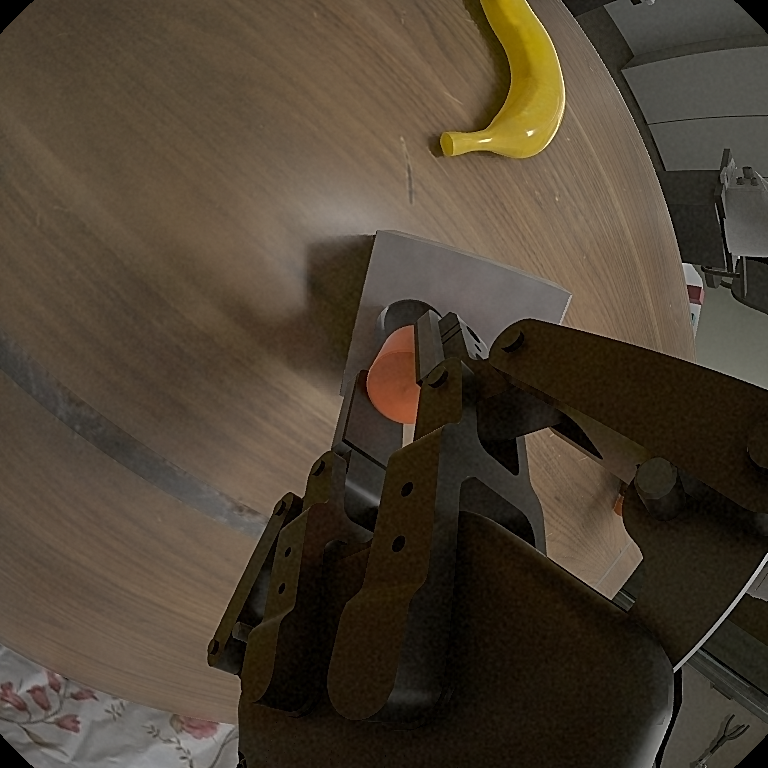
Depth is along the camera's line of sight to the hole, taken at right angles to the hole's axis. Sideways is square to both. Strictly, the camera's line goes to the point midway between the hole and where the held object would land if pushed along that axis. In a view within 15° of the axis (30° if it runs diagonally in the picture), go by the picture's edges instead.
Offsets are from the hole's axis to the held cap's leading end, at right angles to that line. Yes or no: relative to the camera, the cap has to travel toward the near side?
Yes
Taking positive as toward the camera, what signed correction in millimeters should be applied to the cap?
+5.8 mm
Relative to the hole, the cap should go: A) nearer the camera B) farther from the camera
A
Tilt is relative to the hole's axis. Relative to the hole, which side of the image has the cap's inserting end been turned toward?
Left
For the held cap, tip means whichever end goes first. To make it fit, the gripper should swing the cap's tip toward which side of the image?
Right
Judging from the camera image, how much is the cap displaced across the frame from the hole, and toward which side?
6.3 mm toward the right
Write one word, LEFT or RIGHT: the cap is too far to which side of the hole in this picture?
RIGHT
